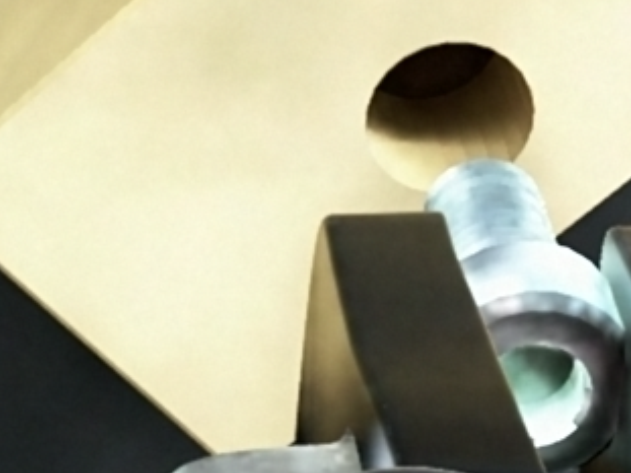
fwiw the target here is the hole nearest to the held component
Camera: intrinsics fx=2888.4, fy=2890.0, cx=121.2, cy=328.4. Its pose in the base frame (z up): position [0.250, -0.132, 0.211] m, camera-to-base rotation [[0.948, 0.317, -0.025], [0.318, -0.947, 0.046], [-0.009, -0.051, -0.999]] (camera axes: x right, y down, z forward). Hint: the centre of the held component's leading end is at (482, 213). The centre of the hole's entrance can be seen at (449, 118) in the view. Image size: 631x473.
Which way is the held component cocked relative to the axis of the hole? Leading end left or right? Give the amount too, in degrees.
0 degrees

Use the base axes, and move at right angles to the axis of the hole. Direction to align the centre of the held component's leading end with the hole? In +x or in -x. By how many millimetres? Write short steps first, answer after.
Move right ≈ -0.3 mm, along [0.81, 0.56, 0.14]
Move away from the camera ≈ -1.9 mm, along [0.53, -0.64, -0.55]
x: -0.3 × 0.81 + -1.9 × 0.53 = -1.2 mm
Final answer: -x, 1.2 mm

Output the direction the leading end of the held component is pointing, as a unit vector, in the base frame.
[-0.18, 0.47, -0.86]

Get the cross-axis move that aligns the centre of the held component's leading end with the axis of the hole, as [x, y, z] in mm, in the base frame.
[-1.3, 1.1, 1.0]

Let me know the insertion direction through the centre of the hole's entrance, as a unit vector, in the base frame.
[-0.23, 0.52, -0.82]

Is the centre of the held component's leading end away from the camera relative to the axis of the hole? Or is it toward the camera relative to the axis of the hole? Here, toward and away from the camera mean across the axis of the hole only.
away

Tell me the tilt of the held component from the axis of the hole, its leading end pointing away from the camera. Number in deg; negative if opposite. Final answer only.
5

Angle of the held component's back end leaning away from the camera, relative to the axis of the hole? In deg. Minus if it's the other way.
-5
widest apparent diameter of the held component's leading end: 120 px
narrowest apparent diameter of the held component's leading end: 107 px
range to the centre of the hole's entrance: 19.2 cm
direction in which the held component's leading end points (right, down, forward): [-0.01, -0.46, 0.89]
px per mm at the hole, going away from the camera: 13.3
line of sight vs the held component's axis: 26 degrees
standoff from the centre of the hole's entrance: 9.6 mm
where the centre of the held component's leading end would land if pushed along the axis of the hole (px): (461, 141)
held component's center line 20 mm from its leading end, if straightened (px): (533, 384)
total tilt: 5 degrees
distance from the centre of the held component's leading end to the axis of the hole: 2.0 mm
